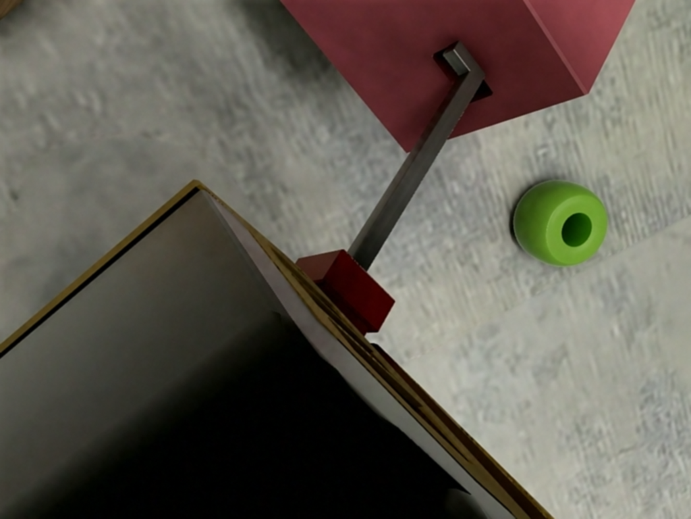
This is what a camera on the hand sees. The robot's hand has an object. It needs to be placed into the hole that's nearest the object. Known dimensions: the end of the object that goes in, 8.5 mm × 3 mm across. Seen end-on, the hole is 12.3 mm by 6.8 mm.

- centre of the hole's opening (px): (462, 74)
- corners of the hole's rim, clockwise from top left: (430, 55), (457, 42), (494, 94), (467, 104)
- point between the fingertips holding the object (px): (310, 325)
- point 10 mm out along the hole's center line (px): (440, 108)
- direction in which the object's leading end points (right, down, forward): [0.48, -0.75, 0.45]
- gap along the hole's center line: 0.4 mm
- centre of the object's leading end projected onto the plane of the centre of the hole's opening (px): (468, 58)
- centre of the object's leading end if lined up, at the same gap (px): (461, 76)
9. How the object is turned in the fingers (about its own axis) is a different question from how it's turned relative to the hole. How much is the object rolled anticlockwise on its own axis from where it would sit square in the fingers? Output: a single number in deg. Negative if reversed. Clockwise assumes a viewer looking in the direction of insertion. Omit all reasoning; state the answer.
+2
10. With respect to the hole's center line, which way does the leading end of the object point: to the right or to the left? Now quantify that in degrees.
1° left
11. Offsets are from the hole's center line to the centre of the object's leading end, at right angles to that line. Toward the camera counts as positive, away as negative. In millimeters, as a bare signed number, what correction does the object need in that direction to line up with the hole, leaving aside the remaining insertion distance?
-4.2
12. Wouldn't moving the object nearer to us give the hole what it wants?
No
